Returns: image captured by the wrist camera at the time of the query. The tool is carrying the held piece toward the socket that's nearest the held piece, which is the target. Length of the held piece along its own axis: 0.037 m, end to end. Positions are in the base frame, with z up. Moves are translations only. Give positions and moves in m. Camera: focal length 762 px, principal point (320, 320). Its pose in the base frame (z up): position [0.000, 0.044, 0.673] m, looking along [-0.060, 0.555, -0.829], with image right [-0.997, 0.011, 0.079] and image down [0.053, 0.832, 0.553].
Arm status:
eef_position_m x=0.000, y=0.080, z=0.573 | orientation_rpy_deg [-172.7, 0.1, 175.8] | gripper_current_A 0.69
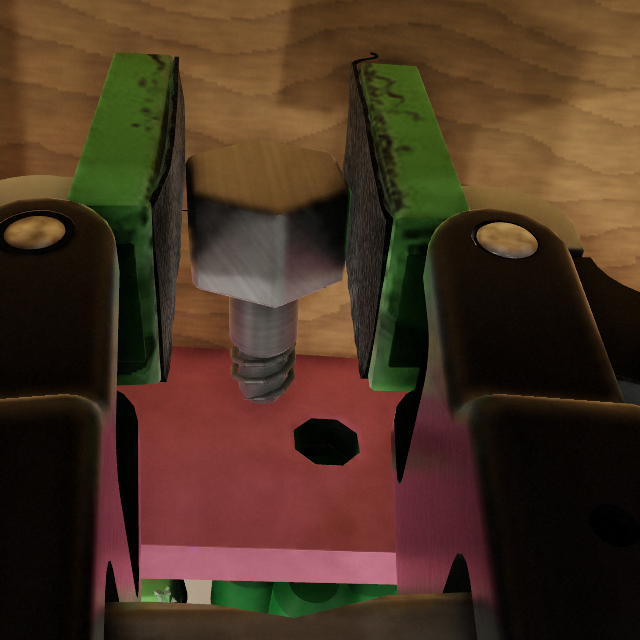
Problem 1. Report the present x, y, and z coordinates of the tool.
x=0.000, y=0.080, z=0.573
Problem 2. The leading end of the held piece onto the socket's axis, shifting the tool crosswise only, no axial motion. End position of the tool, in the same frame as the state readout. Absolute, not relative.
x=-0.013, y=0.082, z=0.566
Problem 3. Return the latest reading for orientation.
[-172.7, 0.1, 175.8]
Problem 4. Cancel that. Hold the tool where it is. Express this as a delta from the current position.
x=0.000, y=0.000, z=0.000
